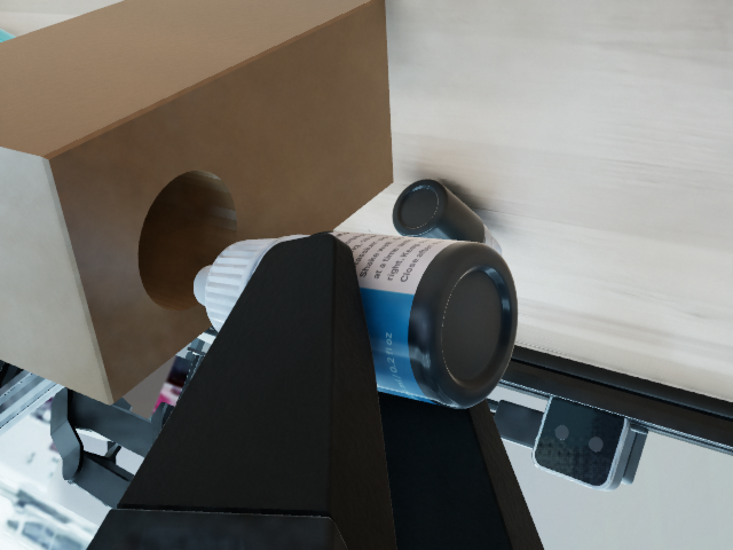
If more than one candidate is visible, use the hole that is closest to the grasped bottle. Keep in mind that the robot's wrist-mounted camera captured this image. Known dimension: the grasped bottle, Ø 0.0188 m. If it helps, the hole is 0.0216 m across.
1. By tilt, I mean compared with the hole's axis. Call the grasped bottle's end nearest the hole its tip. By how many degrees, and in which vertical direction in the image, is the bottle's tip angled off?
6° down

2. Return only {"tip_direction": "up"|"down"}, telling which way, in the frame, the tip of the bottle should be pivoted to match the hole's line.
{"tip_direction": "up"}

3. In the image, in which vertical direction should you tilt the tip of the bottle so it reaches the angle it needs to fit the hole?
Up

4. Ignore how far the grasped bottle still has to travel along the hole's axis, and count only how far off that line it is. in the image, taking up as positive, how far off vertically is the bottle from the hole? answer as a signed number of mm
-5.5 mm

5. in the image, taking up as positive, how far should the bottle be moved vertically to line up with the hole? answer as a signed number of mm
+5.5 mm

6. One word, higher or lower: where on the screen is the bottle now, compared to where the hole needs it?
lower

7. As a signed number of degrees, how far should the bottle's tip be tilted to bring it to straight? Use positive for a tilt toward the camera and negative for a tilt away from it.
+12°
